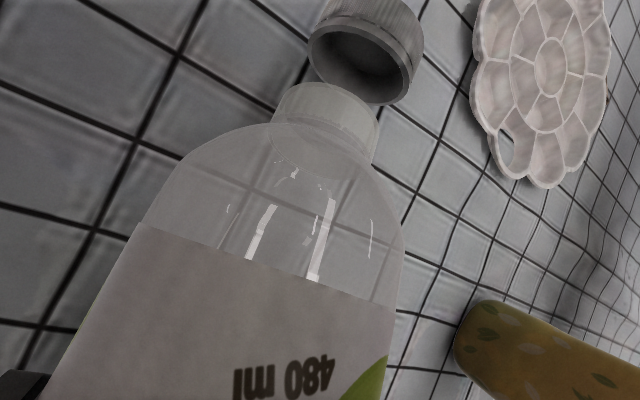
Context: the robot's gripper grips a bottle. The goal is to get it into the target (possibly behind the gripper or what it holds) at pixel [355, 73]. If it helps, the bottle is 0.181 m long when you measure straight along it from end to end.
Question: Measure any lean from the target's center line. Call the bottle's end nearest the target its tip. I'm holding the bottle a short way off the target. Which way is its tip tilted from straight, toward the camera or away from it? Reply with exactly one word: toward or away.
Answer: away

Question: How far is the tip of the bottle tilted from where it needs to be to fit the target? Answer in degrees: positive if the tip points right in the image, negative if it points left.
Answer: -3.2°

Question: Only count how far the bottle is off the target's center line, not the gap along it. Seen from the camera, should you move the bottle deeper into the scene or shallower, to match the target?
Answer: Deeper

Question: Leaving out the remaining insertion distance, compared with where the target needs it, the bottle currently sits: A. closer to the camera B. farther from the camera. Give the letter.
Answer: A
